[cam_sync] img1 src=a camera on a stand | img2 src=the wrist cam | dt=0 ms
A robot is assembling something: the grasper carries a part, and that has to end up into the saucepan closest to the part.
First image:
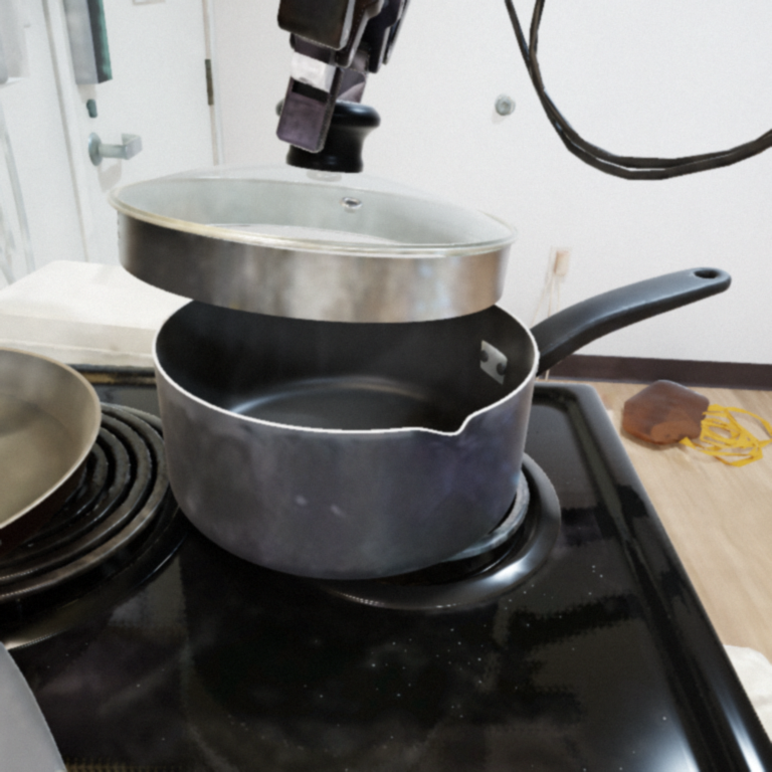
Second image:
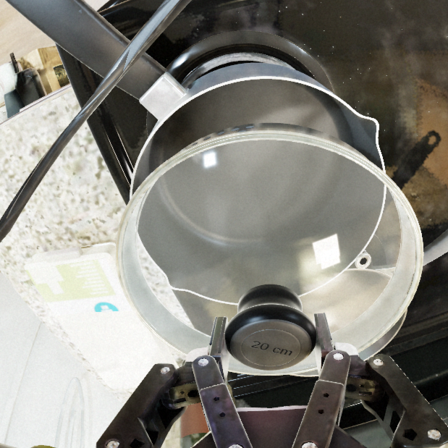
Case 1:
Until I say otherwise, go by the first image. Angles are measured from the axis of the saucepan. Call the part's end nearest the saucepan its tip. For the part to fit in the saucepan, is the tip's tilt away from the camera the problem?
No
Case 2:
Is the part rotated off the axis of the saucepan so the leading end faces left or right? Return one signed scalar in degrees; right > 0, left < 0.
-4
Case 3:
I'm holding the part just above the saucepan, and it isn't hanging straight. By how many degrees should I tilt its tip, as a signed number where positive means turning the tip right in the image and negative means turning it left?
4°
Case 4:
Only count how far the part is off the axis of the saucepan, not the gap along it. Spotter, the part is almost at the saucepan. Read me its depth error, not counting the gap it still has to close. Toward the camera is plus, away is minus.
-5.4 mm
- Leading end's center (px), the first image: (317, 265)
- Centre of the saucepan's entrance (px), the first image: (347, 334)
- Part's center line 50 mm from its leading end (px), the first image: (324, 167)
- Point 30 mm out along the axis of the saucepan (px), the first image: (348, 282)
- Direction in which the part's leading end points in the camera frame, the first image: [-0.11, 0.92, 0.38]
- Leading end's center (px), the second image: (268, 258)
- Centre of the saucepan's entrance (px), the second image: (262, 211)
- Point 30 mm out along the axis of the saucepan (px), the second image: (268, 233)
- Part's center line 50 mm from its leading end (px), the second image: (269, 308)
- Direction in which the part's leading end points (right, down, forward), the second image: [-0.03, -0.60, 0.80]
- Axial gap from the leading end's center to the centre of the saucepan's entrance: 3.72 cm
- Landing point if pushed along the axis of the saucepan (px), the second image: (262, 230)
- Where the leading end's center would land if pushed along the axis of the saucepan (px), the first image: (317, 329)
